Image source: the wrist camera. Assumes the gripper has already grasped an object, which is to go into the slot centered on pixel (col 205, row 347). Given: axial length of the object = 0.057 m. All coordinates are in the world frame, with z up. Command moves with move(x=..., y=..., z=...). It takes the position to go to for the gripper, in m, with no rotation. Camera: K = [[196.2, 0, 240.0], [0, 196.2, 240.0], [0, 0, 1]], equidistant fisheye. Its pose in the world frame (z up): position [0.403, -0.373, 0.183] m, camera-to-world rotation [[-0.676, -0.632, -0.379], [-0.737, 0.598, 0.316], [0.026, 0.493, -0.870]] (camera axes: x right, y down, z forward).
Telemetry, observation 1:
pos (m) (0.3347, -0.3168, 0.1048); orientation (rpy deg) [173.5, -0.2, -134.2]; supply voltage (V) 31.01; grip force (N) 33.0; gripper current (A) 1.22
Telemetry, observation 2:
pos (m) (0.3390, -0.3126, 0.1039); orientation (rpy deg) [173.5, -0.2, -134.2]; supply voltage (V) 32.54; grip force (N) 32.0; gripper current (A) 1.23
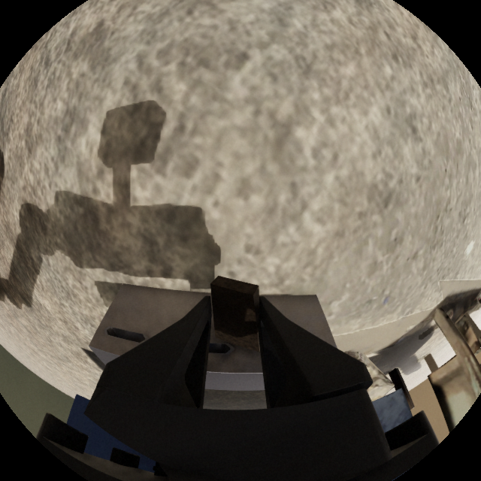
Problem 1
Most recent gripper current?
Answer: 1.23 A
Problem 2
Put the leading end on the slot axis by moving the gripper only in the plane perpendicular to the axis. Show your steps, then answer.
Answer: Now at (0.3390, -0.3126, 0.1039)
Move by (0.0166, 0.0157, 0.0008)
x: 0.3390 + 0.0166 = 0.3556
y: -0.3126 + 0.0157 = -0.2969
z: 0.1039 + 0.0008 = 0.1047
Answer: move(x=0.3556, y=-0.2969, z=0.1047)
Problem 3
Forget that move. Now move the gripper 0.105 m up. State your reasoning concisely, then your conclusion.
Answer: Now at (0.3390, -0.3126, 0.1039)
Move by (0.0000, 0.0000, 0.1050)
x: 0.3390 + 0.0000 = 0.3390
y: -0.3126 + 0.0000 = -0.3126
z: 0.1039 + 0.1050 = 0.2089
Answer: move(x=0.3390, y=-0.3126, z=0.2089)
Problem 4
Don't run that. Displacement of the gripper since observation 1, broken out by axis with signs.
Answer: (0.0043, 0.0042, -0.0009)
